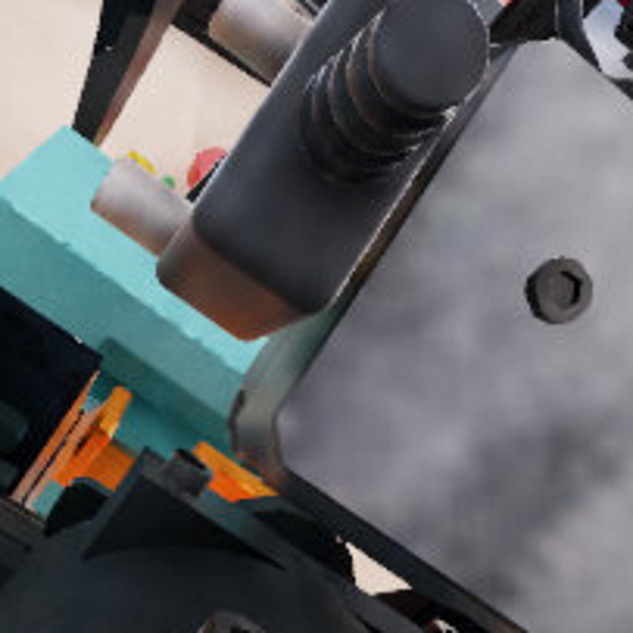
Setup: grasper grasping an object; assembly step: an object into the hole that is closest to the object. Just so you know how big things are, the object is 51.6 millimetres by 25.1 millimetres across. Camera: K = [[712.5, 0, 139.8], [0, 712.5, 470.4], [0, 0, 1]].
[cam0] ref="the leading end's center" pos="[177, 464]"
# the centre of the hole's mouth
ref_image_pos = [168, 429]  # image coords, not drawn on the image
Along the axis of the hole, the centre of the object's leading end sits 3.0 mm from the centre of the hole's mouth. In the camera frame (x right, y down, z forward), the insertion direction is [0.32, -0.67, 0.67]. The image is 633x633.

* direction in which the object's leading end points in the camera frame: [0.32, -0.67, 0.67]
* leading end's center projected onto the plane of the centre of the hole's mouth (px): [181, 456]
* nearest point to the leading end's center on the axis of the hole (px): [165, 436]

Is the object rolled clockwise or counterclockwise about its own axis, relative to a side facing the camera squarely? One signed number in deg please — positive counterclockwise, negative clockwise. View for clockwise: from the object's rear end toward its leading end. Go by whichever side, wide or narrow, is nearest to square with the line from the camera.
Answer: -16

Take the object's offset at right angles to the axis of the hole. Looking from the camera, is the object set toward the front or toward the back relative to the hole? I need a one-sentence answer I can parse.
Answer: It is set toward the back.

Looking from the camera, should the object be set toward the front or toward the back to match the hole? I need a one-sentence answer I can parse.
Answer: It should be set toward the front.
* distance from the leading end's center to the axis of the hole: 9.6 mm
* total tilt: 1°
